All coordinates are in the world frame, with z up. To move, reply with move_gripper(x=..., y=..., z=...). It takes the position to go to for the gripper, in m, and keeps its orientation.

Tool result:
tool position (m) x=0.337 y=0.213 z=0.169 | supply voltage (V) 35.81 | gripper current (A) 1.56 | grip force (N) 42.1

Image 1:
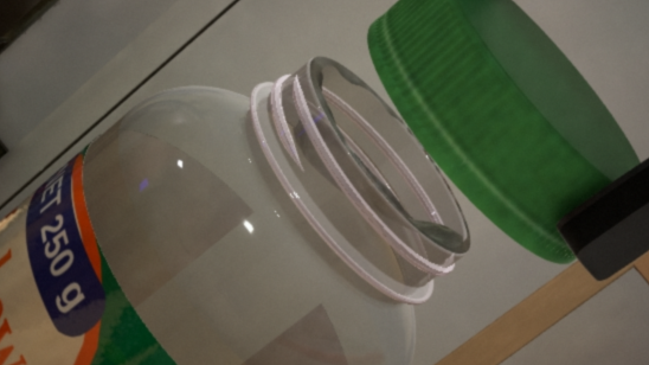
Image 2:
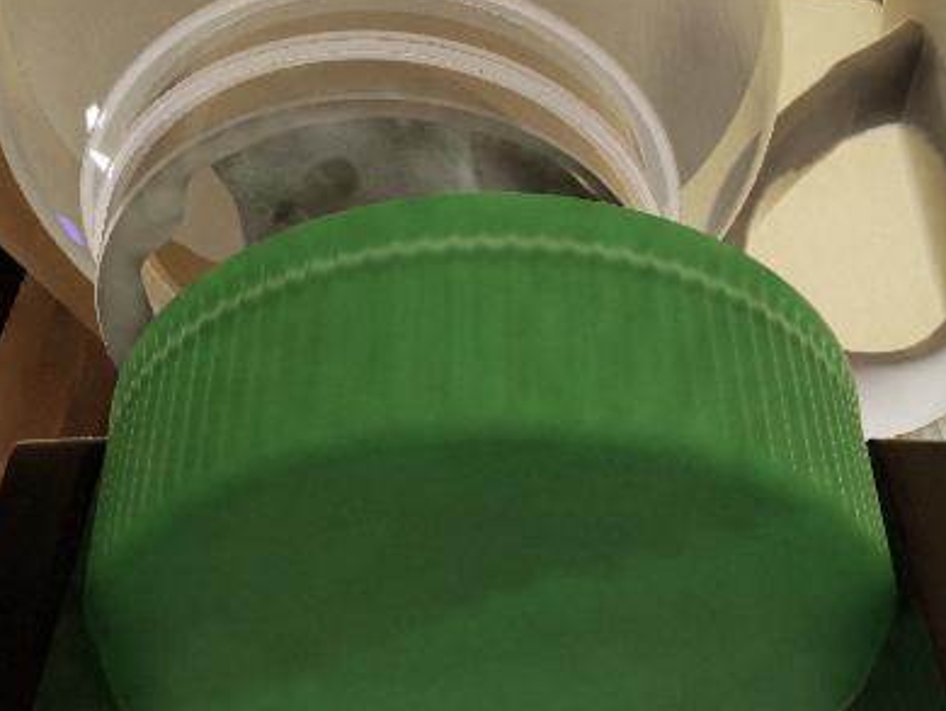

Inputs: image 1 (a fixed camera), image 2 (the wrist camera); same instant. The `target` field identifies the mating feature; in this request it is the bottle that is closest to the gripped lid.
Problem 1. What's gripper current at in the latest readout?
1.56 A
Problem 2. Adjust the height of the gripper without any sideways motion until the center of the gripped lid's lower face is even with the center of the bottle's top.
move_gripper(x=0.337, y=0.213, z=0.154)
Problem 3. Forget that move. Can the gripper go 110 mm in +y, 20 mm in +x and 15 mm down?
move_gripper(x=0.357, y=0.323, z=0.154)
